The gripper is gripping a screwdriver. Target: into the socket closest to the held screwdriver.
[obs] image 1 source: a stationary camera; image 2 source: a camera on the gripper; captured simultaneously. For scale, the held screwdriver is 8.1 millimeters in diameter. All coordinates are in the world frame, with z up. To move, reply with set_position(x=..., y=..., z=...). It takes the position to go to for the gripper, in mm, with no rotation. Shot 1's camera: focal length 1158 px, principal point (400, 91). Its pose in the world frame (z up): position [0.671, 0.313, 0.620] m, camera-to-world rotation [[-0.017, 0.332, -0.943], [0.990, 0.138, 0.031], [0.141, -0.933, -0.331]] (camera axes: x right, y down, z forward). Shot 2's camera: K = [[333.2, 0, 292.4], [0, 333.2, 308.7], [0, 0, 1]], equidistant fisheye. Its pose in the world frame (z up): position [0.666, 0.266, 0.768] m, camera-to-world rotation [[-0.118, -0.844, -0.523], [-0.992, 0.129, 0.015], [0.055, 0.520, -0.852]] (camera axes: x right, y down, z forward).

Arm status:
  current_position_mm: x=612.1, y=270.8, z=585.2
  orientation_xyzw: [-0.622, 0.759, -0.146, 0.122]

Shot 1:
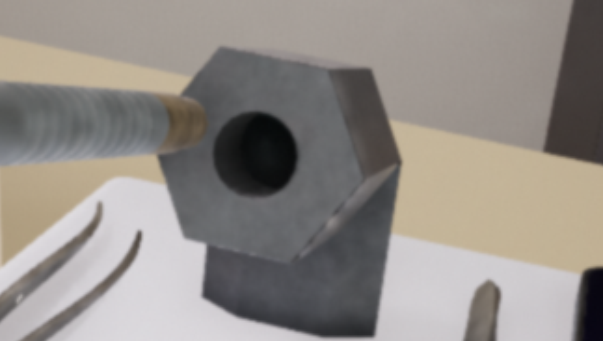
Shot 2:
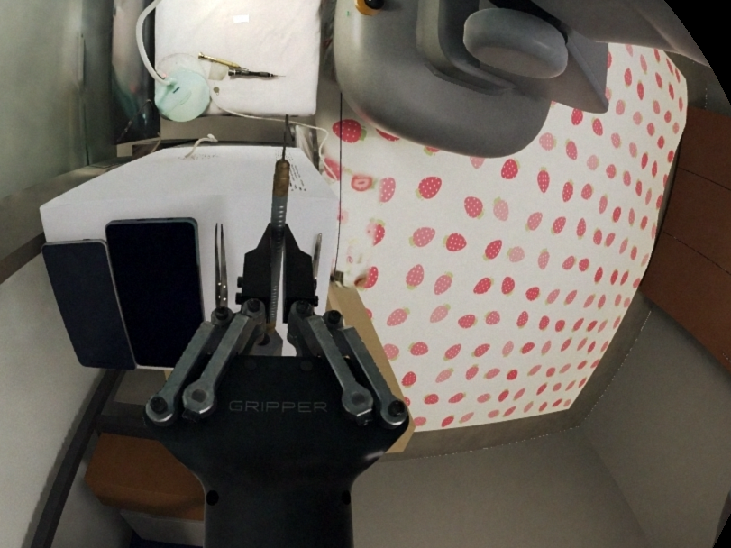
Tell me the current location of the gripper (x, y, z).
x=612.1, y=270.8, z=585.2

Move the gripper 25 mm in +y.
set_position(x=612.1, y=295.8, z=585.2)
